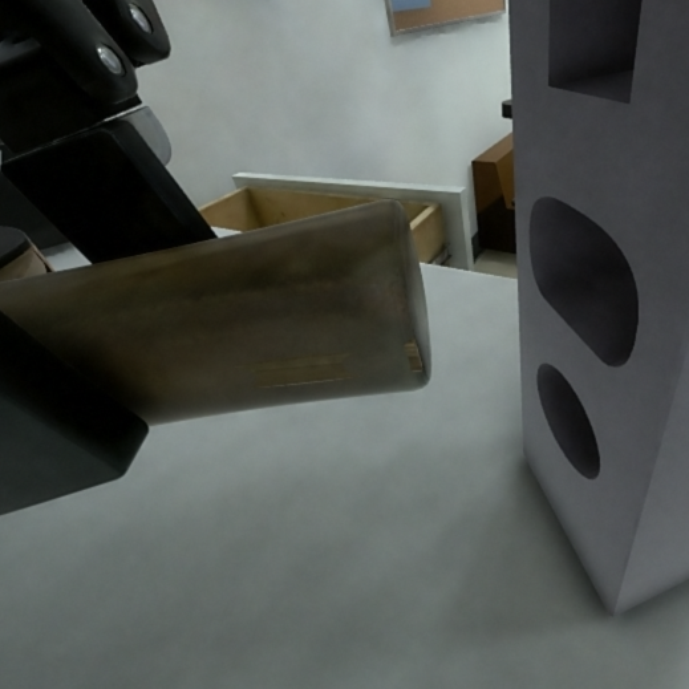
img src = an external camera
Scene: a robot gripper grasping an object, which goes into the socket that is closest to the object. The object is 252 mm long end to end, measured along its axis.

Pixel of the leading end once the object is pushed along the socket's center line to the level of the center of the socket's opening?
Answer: (573, 240)
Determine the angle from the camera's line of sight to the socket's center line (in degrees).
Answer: 62.3 degrees
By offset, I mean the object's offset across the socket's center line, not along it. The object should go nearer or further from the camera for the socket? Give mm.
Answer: Further, 5 mm.
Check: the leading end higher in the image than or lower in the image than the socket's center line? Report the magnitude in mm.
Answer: higher, 7 mm
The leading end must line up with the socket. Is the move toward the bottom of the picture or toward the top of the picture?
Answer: down
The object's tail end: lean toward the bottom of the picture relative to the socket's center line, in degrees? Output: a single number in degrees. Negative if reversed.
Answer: -5.3
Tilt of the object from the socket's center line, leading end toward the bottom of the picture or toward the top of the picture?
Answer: down
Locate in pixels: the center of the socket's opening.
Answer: (572, 277)
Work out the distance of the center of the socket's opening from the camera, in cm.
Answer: 8.1 cm
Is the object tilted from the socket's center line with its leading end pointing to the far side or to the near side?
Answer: near side
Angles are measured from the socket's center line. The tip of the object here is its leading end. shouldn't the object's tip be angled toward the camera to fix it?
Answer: no
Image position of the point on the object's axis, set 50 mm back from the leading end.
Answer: (128, 341)
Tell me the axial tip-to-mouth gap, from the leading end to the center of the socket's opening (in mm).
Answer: 30 mm
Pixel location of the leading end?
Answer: (417, 285)
